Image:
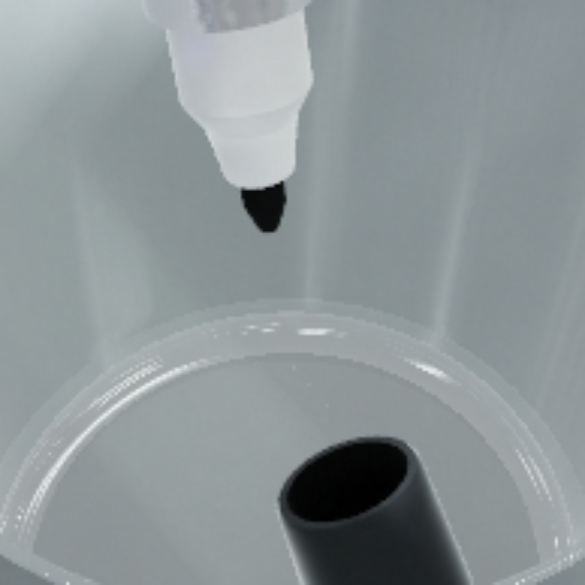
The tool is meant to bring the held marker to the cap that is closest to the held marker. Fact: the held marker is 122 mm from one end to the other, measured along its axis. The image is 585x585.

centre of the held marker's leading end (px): [269, 231]
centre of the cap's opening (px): [347, 480]
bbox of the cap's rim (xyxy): [286, 441, 407, 522]
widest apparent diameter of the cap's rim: 128 px
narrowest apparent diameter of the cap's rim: 69 px
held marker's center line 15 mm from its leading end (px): [246, 91]
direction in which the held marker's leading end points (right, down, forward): [0.08, 0.89, 0.44]
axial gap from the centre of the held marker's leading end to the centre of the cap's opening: 31.5 mm
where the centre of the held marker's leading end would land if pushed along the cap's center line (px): [367, 488]
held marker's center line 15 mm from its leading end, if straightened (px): [217, 94]
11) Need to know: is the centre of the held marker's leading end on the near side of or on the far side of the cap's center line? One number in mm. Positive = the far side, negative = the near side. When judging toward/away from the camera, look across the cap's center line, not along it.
-2.9
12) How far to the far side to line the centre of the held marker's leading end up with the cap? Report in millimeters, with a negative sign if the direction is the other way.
2.9
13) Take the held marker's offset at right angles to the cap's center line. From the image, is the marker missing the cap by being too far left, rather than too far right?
No
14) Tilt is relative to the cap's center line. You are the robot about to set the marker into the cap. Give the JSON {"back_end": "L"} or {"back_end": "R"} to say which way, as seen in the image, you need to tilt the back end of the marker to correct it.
{"back_end": "L"}
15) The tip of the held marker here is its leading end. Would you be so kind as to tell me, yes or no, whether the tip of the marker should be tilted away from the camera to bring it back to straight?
No
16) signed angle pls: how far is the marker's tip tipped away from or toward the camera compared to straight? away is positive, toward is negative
+4°
